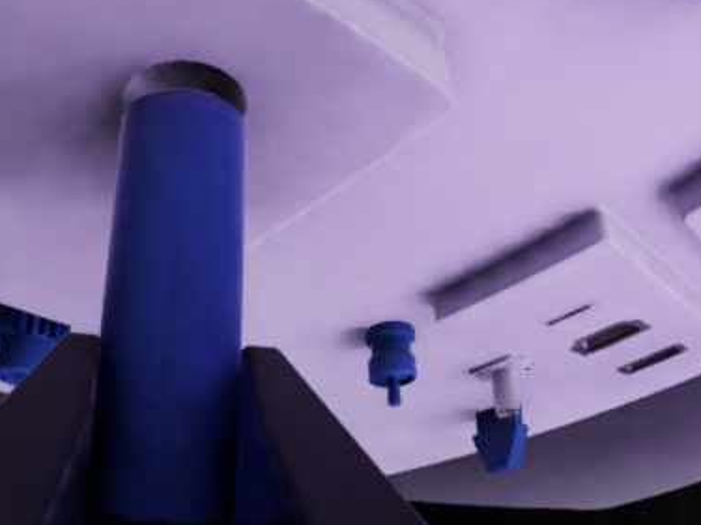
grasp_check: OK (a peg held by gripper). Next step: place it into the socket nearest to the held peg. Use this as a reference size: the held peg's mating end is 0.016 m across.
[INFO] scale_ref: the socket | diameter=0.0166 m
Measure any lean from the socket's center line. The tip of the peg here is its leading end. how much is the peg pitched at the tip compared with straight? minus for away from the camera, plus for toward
+8°
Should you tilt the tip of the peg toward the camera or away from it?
away
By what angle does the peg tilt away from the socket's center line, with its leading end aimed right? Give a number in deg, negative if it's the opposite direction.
-1
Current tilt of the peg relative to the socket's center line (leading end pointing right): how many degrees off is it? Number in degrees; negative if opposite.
-1
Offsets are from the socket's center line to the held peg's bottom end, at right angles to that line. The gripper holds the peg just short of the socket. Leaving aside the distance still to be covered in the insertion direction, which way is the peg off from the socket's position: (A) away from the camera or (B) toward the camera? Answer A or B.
B
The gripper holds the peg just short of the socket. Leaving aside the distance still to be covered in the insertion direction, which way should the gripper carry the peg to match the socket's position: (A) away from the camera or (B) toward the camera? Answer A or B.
A
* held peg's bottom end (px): [183, 122]
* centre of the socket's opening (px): [184, 105]
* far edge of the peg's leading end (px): [181, 153]
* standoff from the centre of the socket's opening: 0.0051 m
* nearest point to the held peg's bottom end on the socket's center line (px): [182, 133]
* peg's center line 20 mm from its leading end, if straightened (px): [173, 255]
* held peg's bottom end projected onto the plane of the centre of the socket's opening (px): [185, 93]
